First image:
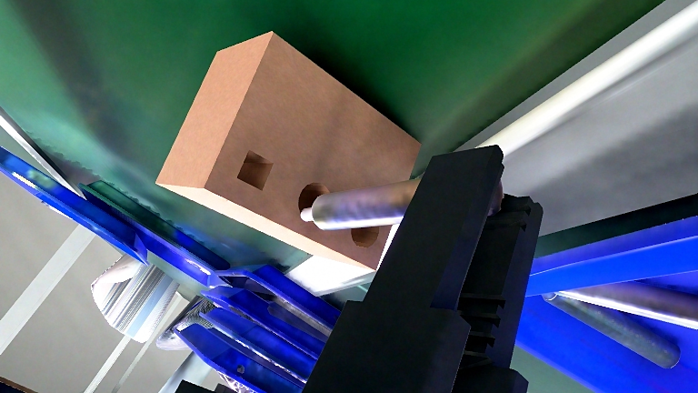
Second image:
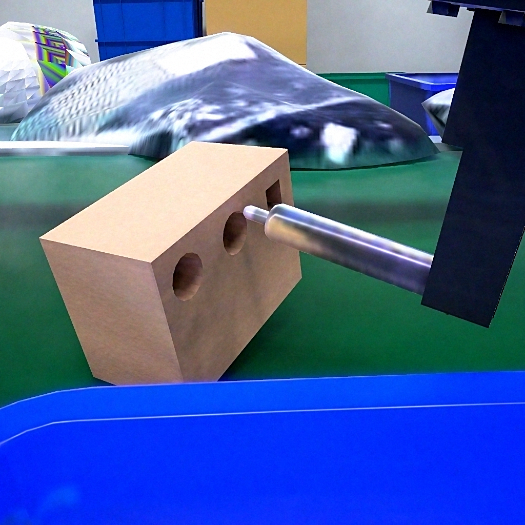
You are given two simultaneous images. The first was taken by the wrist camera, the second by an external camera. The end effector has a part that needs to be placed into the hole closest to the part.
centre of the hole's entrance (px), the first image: x=315, y=202
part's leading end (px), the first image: x=303, y=215
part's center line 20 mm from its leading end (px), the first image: x=348, y=209
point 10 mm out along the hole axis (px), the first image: x=334, y=204
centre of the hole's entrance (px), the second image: x=235, y=233
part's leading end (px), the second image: x=245, y=210
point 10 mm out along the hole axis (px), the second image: x=265, y=238
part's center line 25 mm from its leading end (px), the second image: x=324, y=238
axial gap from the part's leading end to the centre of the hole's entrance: 2.2 mm
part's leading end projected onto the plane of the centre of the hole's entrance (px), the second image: x=239, y=209
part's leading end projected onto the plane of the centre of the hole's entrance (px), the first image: x=299, y=214
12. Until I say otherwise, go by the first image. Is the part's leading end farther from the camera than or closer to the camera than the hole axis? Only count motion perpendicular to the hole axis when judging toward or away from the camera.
closer
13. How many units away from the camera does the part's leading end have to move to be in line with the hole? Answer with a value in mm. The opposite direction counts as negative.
5.2
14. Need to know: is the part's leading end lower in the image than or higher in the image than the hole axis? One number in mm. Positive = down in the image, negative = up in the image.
4.4
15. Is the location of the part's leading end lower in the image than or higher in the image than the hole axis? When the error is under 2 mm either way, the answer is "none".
lower
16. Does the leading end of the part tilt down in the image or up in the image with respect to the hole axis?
down
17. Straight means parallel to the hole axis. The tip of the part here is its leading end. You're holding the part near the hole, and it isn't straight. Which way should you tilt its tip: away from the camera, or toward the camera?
away
